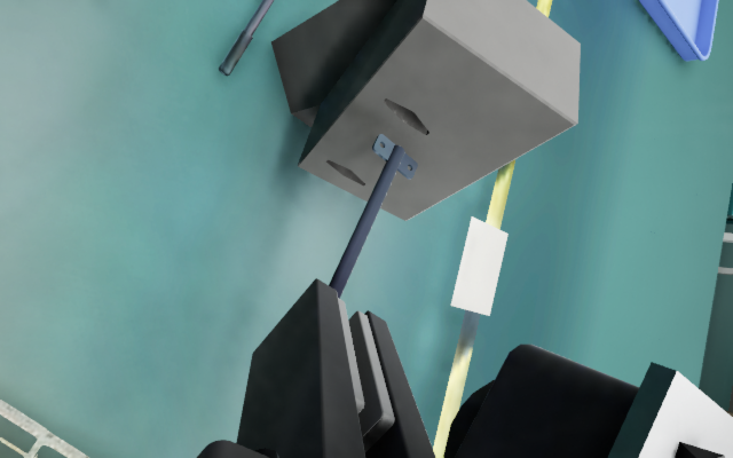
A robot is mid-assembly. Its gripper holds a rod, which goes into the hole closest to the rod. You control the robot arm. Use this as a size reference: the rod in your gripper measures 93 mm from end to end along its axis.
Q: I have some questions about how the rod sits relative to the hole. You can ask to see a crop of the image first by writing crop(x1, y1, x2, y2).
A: crop(180, 10, 510, 340)
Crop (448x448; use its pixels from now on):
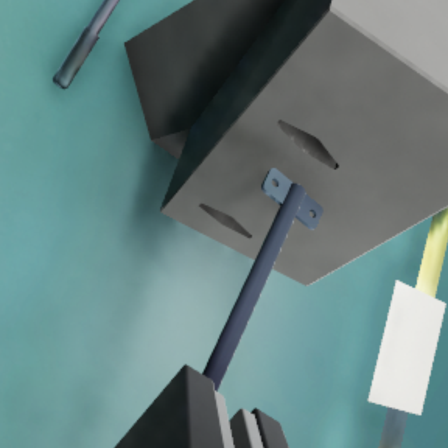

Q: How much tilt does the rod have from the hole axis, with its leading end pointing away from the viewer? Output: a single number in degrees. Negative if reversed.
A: 0.6

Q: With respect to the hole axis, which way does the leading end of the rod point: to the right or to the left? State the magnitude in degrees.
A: right, 8.1 deg

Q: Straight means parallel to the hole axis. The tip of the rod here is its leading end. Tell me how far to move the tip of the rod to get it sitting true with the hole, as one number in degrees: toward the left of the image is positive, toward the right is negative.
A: 8.1°

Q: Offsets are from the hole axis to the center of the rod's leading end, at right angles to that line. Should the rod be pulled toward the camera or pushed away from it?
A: pulled

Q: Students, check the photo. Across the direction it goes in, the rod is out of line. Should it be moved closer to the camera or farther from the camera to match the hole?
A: Closer

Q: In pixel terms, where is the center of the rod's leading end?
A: (298, 188)

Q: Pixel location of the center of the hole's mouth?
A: (309, 144)

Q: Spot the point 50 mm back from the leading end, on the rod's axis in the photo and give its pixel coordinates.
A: (222, 355)

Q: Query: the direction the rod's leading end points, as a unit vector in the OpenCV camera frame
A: [0.37, -0.82, 0.44]

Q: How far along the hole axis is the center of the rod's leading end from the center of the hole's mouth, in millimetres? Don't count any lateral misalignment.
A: 11.4 mm

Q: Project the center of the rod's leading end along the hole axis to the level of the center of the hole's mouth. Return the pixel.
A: (307, 154)
